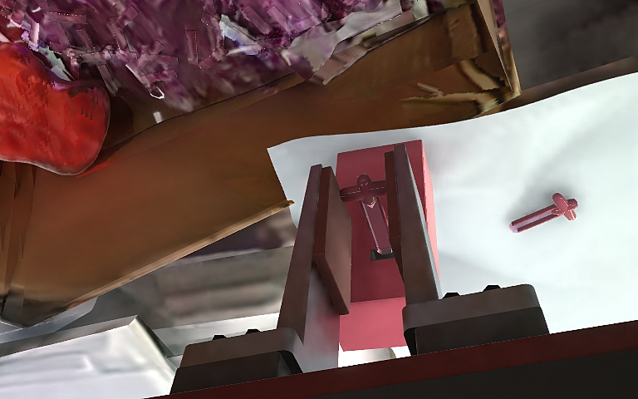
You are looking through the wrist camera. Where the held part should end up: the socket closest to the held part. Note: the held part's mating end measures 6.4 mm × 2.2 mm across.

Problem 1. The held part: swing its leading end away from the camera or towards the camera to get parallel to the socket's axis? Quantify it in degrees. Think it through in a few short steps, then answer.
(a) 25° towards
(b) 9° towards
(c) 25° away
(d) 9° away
If it were straight, the held part would be seen about 43° from end-on
It's seen about 52° from end-on
Its tail end leans 52 - 43 = 9° away from the camera, so its leading end points towards the camera
Answer: d
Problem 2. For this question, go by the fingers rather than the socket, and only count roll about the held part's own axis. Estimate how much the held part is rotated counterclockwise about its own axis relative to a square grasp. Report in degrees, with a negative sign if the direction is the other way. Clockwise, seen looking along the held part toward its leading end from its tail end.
-2
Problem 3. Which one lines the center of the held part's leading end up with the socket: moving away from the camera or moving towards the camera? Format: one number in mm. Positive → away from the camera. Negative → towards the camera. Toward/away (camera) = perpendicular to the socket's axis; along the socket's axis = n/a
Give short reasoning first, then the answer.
Leading end at [386, 251], socket at [385, 253]
Gap along the axis ≈ 2.5 mm
Pushed straight in, it lands at [388, 256]
Its miss has a component of 4.0 px towards the camera
Scale that way ≈ 2.2 px/mm
Offset = 4.0 / 2.2 = 1.8 mm
Answer: 1.8
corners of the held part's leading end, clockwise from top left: [378, 251], [395, 248], [395, 252], [378, 255]
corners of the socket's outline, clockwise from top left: [373, 250], [397, 246], [397, 256], [372, 259]
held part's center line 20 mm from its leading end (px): [371, 204]
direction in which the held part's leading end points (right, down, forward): [0.31, 0.80, 0.52]
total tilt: 9°
